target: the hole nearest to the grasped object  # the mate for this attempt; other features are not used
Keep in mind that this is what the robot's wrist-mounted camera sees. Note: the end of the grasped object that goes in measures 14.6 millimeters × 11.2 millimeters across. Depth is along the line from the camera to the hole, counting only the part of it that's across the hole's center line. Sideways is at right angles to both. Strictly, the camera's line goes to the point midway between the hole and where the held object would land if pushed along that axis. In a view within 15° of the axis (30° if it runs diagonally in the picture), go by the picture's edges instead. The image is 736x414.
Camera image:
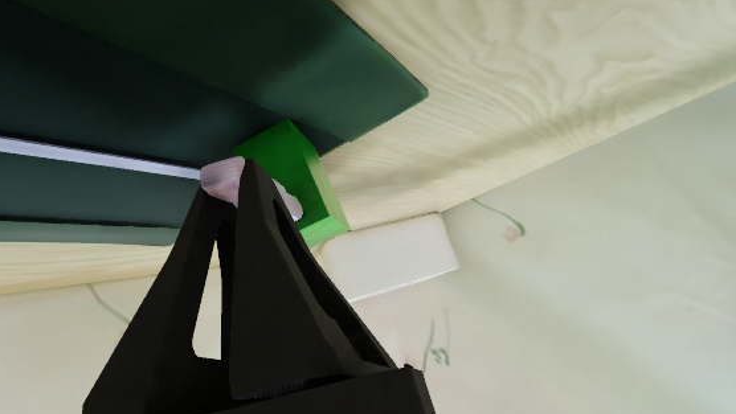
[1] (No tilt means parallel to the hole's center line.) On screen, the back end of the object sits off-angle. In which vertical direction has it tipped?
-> Up
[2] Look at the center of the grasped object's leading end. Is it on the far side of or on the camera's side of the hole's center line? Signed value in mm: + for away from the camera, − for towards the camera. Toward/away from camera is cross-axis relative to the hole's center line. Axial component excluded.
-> -2.2
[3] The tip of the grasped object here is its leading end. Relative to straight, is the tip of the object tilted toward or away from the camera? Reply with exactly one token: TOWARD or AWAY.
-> TOWARD
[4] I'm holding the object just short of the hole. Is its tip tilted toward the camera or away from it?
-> Toward the camera.
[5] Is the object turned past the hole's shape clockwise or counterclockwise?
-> clockwise
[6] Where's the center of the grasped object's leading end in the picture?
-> (289, 213)
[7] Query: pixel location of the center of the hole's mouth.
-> (287, 212)
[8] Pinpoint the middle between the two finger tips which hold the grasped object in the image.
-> (236, 174)
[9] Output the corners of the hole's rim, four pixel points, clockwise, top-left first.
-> (268, 207), (297, 193), (306, 216), (277, 230)
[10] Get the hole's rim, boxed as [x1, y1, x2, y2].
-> [268, 193, 306, 230]
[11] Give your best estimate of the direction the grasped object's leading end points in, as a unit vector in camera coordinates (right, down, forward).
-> [0.35, 0.24, 0.91]
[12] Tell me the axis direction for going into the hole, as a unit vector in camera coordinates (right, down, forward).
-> [0.34, 0.20, 0.92]
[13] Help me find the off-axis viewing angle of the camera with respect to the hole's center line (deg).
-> 23°
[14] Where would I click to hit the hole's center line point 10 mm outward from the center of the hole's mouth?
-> (279, 208)
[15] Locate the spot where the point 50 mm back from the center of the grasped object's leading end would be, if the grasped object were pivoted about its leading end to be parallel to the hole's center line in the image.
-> (238, 189)
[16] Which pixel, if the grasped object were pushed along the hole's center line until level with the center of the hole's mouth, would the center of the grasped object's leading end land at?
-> (291, 214)
